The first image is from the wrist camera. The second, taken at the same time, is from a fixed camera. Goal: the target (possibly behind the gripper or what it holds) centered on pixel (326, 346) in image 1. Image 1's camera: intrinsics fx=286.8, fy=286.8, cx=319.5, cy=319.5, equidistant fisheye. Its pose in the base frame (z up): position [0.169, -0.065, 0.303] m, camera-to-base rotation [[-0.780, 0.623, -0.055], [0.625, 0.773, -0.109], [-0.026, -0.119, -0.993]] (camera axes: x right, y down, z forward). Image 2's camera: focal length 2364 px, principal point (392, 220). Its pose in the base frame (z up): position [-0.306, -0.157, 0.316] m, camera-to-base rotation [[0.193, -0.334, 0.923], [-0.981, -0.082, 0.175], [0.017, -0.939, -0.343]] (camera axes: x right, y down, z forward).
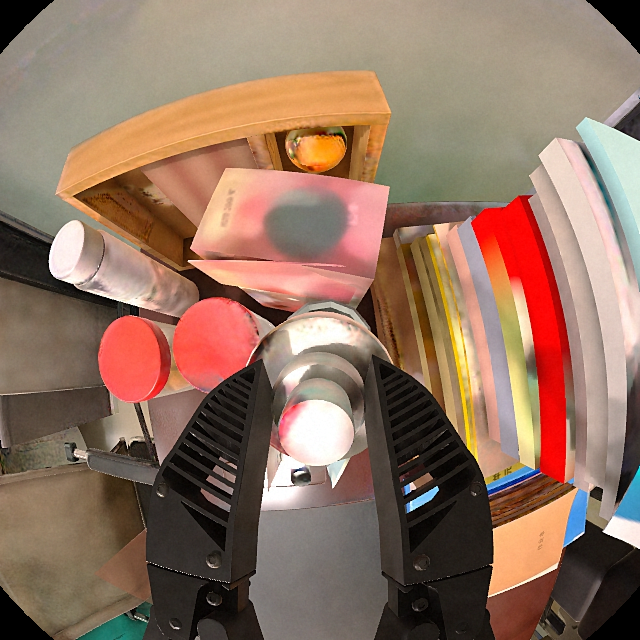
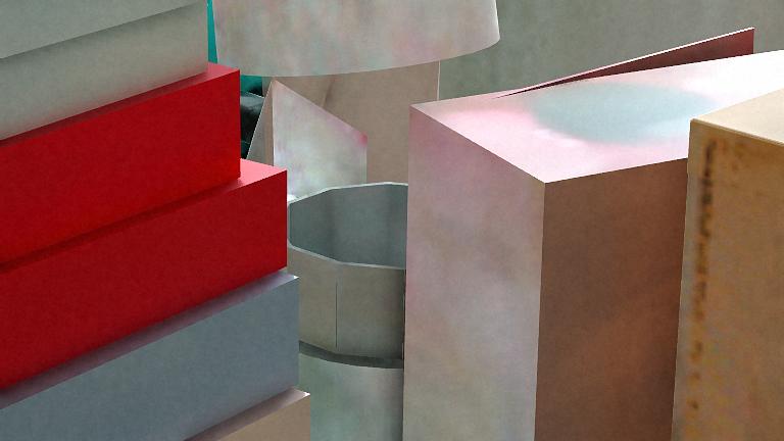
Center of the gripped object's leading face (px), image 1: (320, 380)
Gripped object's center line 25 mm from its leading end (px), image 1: (319, 398)
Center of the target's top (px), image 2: (395, 223)
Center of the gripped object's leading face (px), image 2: (358, 51)
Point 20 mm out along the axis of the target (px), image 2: (397, 135)
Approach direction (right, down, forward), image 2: [-0.02, 0.94, 0.34]
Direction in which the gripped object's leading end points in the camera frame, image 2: [0.10, 0.97, 0.21]
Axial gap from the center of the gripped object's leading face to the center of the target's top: 34.8 mm
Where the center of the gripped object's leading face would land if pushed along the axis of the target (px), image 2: (356, 201)
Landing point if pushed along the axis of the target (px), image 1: (322, 374)
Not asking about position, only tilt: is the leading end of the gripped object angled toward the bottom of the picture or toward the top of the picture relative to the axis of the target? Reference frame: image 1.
Up
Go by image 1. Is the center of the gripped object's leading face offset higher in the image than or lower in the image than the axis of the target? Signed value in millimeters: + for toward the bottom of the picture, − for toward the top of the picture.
+16.0
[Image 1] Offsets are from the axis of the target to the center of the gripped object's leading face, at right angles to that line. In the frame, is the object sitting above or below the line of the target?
Below
